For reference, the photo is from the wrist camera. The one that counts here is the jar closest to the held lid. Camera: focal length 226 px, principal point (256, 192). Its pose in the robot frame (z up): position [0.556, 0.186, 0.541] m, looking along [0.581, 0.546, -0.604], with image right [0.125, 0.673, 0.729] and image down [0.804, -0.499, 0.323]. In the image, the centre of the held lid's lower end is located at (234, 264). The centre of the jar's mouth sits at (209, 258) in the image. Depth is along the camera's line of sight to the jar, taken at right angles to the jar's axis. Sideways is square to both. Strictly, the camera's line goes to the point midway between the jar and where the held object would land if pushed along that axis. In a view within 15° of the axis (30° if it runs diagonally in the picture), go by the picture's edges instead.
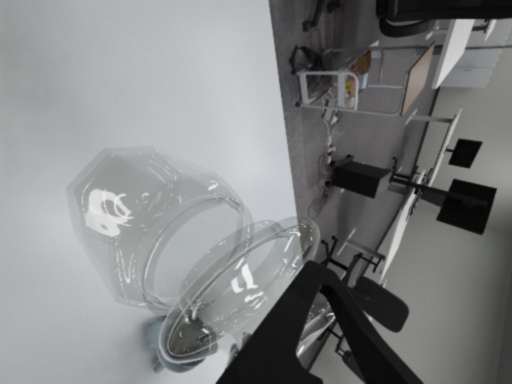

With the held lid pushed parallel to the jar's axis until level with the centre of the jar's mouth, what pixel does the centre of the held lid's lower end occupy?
(198, 236)
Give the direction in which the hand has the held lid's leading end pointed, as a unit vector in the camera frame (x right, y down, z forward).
[-0.61, -0.59, 0.53]
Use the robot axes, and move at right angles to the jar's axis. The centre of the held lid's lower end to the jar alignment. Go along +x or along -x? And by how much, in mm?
+x, 25 mm
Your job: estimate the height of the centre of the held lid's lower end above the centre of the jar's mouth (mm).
36 mm
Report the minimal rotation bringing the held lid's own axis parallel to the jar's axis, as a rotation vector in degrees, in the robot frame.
[-10, -14, 0]
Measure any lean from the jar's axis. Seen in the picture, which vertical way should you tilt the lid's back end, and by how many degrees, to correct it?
Up, 14°
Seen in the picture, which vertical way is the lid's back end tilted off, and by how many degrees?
Down, 14°
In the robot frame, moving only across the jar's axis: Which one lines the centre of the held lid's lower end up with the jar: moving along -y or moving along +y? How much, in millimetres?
+y, 2 mm
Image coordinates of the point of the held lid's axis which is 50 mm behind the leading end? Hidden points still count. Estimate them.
(295, 346)
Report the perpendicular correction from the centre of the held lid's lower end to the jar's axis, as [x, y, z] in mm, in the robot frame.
[24.9, 1.8, 0.0]
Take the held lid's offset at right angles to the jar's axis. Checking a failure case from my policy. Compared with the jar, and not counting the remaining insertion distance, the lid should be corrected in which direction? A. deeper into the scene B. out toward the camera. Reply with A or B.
A
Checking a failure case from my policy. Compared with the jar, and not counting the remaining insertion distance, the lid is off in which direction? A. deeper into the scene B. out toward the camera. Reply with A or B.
B
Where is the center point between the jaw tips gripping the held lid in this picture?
(290, 306)
